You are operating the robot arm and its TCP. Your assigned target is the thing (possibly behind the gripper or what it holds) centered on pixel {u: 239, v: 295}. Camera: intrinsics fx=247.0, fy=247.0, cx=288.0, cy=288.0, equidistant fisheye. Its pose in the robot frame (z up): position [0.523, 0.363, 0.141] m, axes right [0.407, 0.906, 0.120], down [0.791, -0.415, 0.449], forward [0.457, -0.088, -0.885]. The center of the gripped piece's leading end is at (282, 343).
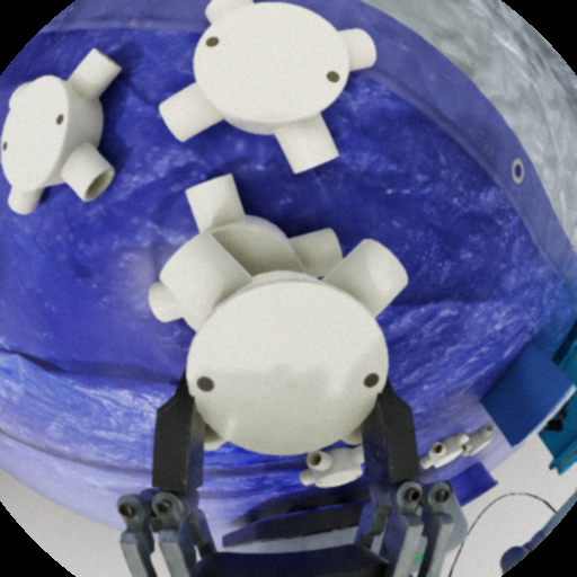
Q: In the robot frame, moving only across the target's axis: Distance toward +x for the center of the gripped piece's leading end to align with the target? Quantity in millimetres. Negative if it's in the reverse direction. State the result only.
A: -21.5

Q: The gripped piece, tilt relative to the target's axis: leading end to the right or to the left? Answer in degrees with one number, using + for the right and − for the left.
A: +1
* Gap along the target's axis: 19.3 mm

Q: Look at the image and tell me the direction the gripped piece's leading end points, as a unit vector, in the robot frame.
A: [0.28, -0.12, -0.95]

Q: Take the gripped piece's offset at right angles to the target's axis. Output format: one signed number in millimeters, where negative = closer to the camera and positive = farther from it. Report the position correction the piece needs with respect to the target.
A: -14.7

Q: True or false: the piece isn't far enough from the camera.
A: False
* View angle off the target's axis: 28 deg
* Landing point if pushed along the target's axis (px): (278, 319)
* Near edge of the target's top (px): (235, 225)

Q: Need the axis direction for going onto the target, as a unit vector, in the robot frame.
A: [0.00, 0.00, -1.00]

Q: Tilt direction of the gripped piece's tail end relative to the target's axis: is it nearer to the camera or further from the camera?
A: Nearer

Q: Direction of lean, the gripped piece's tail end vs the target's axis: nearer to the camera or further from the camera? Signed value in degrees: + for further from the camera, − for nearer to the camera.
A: -18
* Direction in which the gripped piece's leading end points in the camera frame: [-0.10, -0.16, 0.98]

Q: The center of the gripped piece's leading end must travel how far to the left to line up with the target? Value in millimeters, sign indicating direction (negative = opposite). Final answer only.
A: +18.9

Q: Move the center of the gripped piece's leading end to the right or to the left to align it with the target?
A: Left
